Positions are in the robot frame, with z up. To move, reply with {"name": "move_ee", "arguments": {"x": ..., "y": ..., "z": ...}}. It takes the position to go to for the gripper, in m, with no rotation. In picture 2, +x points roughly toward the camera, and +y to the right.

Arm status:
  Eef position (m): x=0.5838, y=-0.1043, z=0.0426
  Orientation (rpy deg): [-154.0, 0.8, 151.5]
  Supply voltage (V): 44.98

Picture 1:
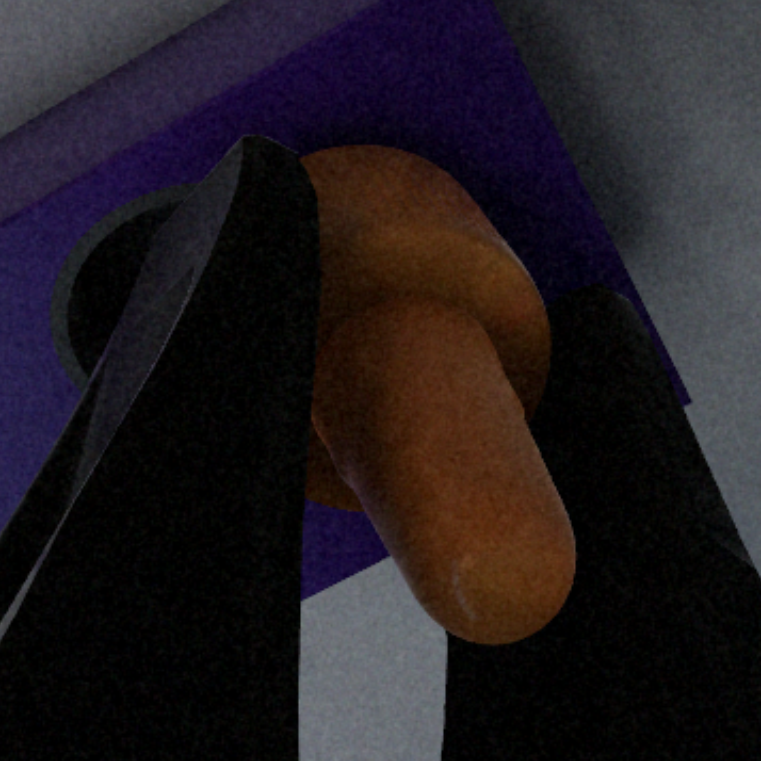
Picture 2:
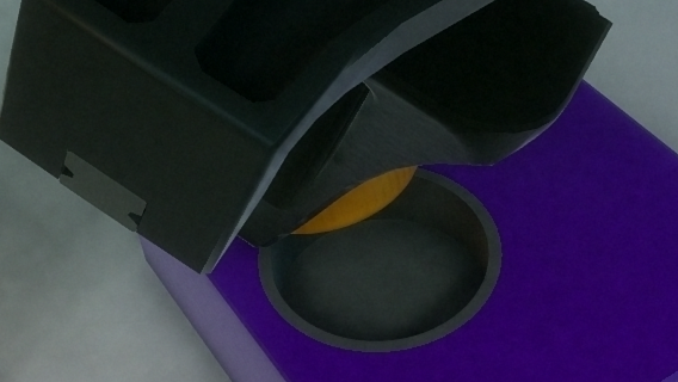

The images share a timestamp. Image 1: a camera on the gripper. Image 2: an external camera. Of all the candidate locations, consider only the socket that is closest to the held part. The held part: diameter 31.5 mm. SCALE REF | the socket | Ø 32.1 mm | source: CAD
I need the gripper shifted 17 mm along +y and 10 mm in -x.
{"name": "move_ee", "arguments": {"x": 0.5738, "y": -0.0873, "z": 0.0426}}
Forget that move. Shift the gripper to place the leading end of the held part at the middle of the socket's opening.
{"name": "move_ee", "arguments": {"x": 0.5988, "y": -0.0967, "z": 0.0382}}
